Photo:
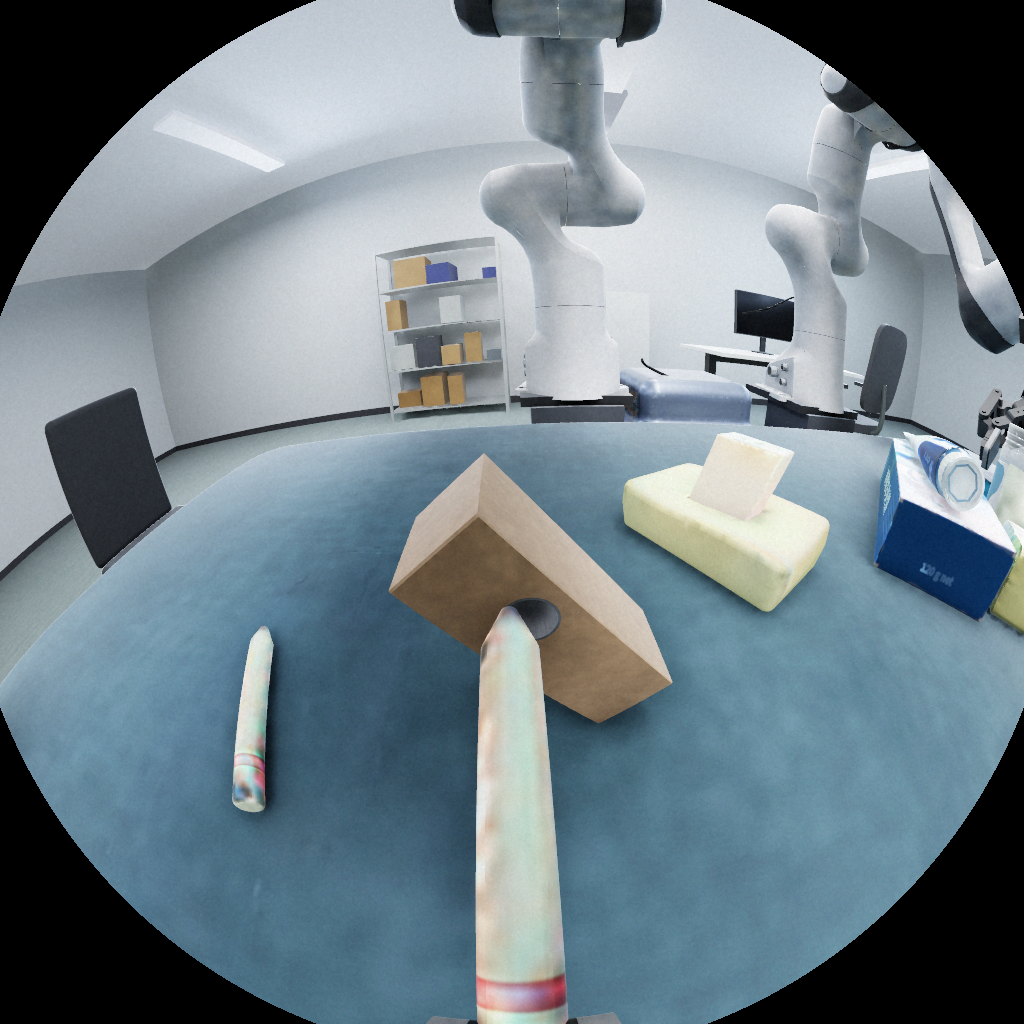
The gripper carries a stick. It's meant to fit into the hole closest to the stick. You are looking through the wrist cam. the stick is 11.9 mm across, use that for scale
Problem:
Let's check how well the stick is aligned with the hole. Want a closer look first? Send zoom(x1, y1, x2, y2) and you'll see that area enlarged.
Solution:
zoom(360, 530, 630, 800)
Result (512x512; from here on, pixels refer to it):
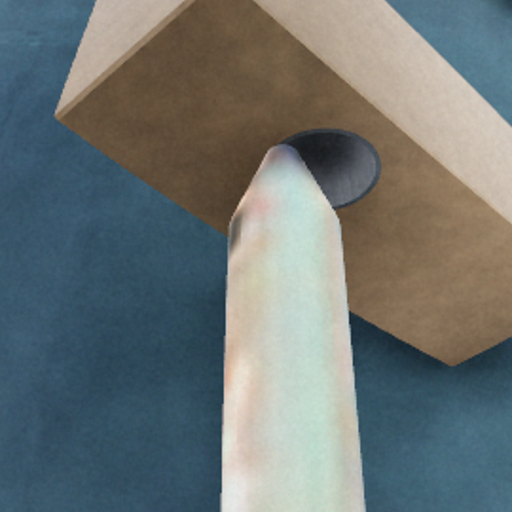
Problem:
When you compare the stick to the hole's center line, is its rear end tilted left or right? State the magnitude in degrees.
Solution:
Left, 1 degree
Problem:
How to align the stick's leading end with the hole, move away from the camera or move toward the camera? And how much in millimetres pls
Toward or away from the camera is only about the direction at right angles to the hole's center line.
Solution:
Away, 6 mm
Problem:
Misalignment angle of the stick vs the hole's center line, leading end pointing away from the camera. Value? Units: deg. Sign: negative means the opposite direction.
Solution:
-5
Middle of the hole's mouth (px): (322, 172)
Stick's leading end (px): (282, 153)
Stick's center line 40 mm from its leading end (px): (292, 487)
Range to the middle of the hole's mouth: 9.2 cm
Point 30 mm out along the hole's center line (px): (341, 380)
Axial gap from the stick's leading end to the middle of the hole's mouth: 2 mm
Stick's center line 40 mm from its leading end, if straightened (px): (294, 474)
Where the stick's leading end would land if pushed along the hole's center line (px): (282, 140)
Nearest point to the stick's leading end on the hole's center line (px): (323, 184)
